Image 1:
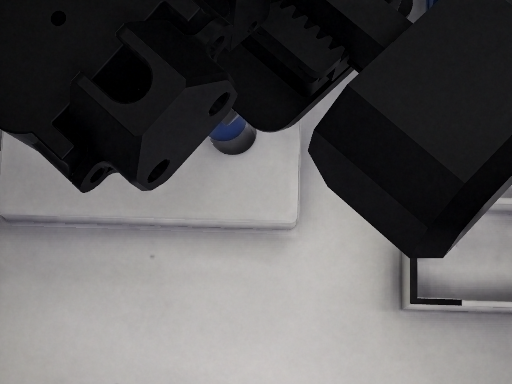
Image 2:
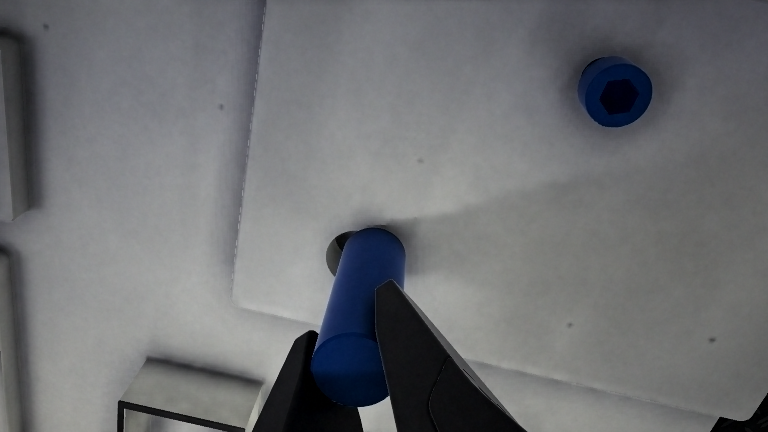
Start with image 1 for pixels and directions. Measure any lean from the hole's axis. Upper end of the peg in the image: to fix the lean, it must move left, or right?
right
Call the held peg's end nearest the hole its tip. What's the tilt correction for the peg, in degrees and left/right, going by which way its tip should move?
5° left
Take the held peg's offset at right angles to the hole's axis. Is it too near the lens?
No
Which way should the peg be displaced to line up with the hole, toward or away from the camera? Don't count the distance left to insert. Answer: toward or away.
toward
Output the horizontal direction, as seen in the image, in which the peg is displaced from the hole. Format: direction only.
left
